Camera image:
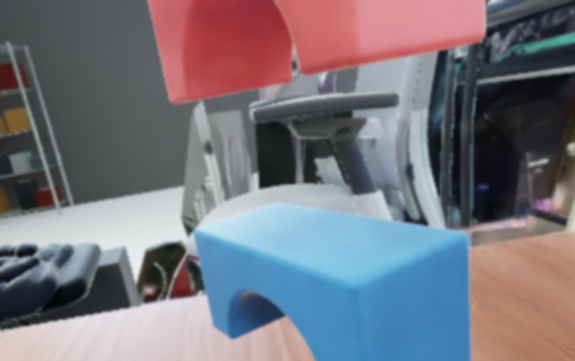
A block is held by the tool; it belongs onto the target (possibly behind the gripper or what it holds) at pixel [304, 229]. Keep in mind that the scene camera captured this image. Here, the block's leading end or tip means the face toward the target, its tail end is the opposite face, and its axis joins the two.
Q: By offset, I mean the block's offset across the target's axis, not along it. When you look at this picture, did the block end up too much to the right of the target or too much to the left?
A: right

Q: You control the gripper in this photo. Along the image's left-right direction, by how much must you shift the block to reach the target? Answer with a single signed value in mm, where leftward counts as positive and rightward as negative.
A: +2 mm
